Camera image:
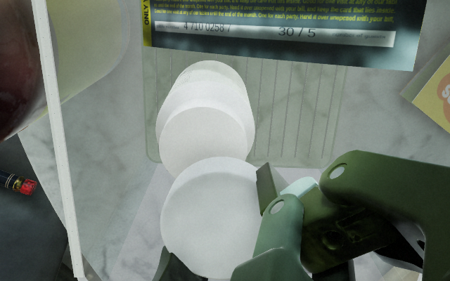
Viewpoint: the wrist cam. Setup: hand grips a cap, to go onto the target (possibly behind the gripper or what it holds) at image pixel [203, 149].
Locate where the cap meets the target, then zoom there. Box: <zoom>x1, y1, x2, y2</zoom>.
<zoom>130, 30, 370, 270</zoom>
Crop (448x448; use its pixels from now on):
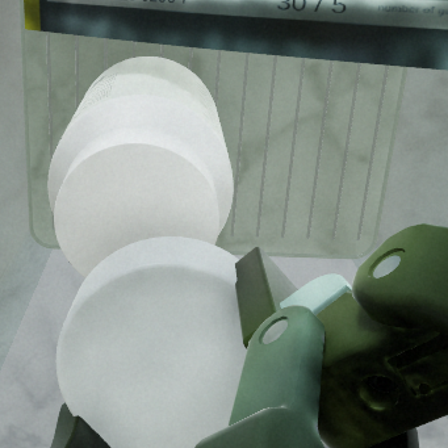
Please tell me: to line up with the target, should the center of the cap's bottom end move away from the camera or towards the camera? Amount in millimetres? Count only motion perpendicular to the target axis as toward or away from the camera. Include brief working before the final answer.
Leading end at (172,334), target at (136,223)
Gap along the axis ≈ 21.5 mm
Pushed straight on, it lands at (172,287)
Its miss has a component of 62.6 px away from the camera
Scale that way ≈ 3.57 px/mm
Offset = 62.6 / 3.57 = 17.5 mm
Answer: 17.5 mm towards
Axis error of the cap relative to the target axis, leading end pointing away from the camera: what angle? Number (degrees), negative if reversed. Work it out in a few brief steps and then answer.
Leading end at (172,334)
10 mm back along its center line: (170,356)
If it were straight, that would be at (172,361)
The difference has a component of 4.4 px towards the camera
At about 3.95 px/mm, that's 4.4 / 3.95 = 1.1 mm
Its tail end leans asin(1.1 / 10) = 6° that way, so its leading end points away from the camera
Answer: 6
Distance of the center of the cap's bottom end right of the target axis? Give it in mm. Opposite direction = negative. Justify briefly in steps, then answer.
Leading end at (172,334), target at (136,223)
Gap along the axis ≈ 21.5 mm
Pushed straight on, it lands at (172,287)
Its miss has a component of 38.6 px right
Scale that way ≈ 3.99 px/mm
Offset = 38.6 / 3.99 = 9.7 mm
Answer: 9.7
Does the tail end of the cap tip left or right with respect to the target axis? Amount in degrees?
2° left
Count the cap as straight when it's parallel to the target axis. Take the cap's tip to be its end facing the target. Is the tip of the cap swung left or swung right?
It's swung right.
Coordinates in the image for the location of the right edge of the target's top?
(220,227)
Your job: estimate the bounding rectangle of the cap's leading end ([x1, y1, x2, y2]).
[69, 236, 275, 425]
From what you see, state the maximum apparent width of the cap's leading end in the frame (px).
207
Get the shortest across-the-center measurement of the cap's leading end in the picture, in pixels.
188
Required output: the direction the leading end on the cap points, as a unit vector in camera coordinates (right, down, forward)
[0.03, -0.27, 0.96]
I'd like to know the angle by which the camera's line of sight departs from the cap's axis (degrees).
27
